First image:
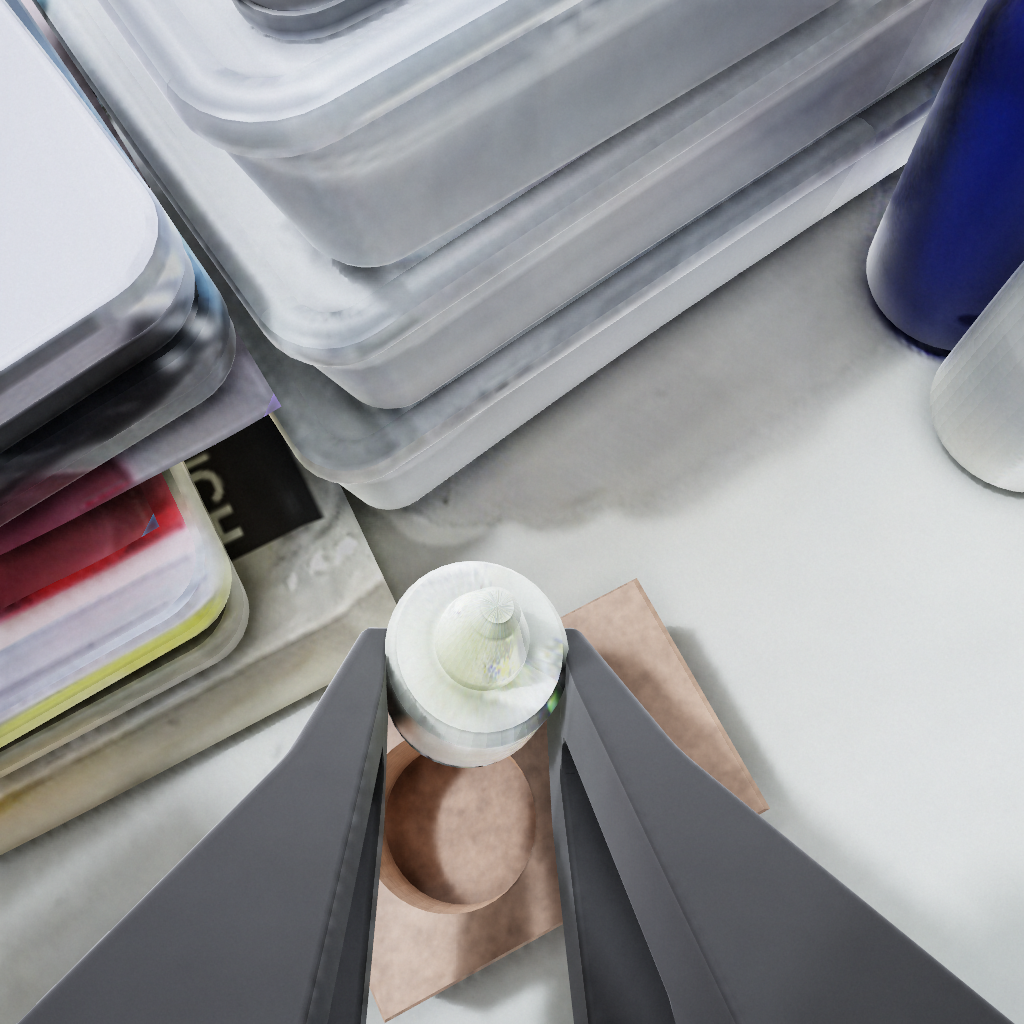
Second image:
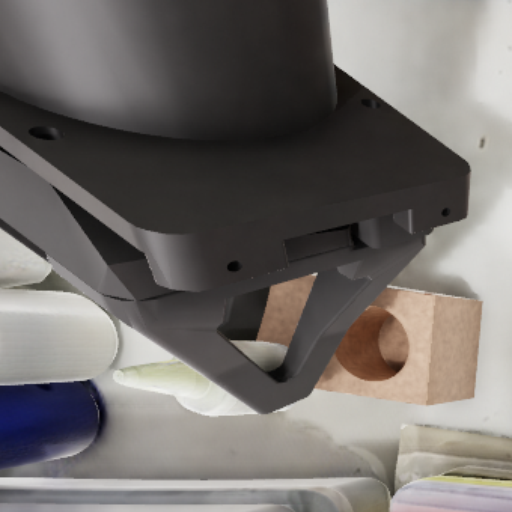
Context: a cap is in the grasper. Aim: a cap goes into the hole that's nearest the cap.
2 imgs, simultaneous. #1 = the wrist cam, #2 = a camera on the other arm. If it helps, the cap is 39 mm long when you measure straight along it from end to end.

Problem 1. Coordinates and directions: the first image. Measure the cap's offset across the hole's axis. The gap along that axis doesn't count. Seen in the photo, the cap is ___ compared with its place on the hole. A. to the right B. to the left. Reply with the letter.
A
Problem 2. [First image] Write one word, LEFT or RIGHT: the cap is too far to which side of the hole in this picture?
RIGHT
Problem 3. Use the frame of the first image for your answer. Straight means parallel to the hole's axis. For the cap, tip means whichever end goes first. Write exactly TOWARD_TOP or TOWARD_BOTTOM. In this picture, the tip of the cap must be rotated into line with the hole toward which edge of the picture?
TOWARD_TOP
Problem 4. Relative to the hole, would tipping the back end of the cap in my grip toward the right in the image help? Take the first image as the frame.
No
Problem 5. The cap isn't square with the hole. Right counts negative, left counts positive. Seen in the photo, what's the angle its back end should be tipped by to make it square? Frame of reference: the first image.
9°
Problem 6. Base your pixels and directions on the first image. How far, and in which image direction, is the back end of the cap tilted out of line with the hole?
9° to the right
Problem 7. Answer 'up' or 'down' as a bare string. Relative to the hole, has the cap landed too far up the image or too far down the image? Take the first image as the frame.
up
